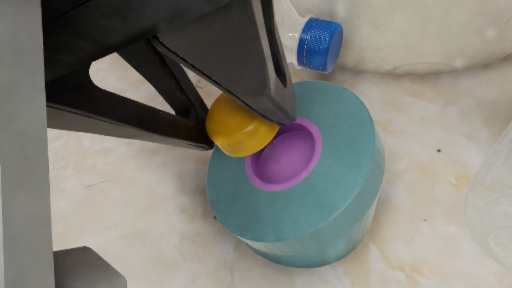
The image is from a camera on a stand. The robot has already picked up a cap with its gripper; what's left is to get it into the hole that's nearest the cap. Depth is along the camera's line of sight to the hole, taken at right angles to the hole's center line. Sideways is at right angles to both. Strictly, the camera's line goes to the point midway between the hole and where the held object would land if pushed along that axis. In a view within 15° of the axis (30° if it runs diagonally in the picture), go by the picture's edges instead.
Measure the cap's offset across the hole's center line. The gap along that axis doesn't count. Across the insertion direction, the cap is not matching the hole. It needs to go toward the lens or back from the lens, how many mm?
Toward the lens, 3.9 mm.

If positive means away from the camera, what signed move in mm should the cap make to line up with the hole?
-3.9 mm
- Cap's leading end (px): [249, 124]
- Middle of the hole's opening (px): [281, 152]
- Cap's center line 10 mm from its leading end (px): [236, 110]
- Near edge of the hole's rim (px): [300, 173]
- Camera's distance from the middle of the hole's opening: 16.9 cm
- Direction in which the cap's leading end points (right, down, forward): [0.49, 0.51, 0.71]
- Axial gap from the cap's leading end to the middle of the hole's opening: 20.8 mm
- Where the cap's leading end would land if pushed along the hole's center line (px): [272, 151]
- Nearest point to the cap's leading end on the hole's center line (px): [258, 125]
